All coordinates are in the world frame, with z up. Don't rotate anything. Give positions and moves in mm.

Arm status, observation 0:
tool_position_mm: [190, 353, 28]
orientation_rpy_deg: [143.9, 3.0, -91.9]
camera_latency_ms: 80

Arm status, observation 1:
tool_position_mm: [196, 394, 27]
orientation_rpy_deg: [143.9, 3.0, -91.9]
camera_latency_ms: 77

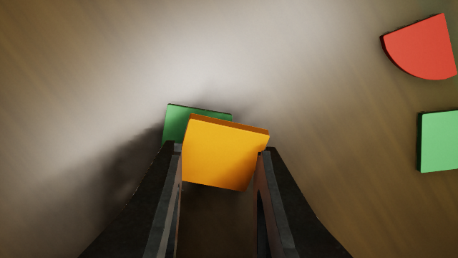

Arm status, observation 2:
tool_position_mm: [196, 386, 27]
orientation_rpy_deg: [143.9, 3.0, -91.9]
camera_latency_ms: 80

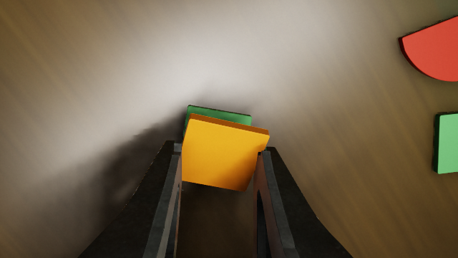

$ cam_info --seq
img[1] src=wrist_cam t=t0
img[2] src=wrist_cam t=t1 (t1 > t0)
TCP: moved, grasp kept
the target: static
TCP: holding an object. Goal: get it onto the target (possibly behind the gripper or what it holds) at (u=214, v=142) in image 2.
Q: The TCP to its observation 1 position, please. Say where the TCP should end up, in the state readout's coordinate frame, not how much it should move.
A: [196, 394, 27]
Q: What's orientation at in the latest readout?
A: [143.9, 3.0, -91.9]
